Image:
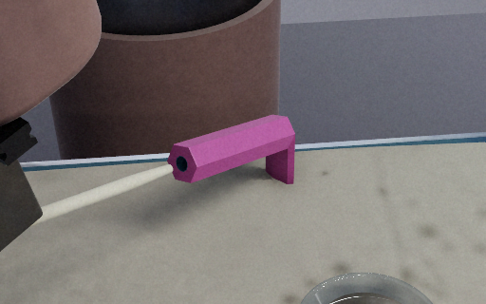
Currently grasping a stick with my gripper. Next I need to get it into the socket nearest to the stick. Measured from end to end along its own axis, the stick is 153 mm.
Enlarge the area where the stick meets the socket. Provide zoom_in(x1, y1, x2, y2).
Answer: zoom_in(110, 120, 210, 220)
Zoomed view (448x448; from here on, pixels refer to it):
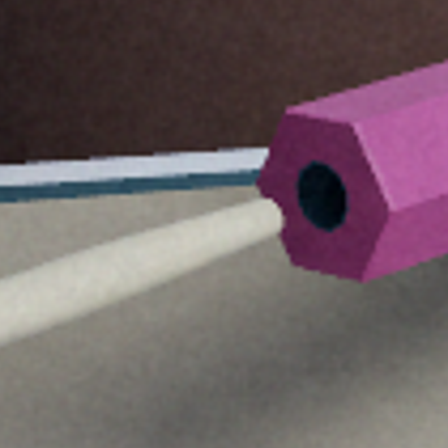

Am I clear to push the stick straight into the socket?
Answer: Yes. It's lined up and straight, so guide it straight in.

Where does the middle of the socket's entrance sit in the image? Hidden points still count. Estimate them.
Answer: (322, 196)

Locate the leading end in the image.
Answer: (272, 215)

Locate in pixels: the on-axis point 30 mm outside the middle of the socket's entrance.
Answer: (49, 285)

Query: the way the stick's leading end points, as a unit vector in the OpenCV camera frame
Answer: [0.65, -0.24, 0.72]

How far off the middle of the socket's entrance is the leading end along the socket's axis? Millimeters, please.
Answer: 6 mm

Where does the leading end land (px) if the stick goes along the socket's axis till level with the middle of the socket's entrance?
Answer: (320, 199)

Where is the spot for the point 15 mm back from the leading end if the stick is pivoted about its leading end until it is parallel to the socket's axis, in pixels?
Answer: (137, 259)
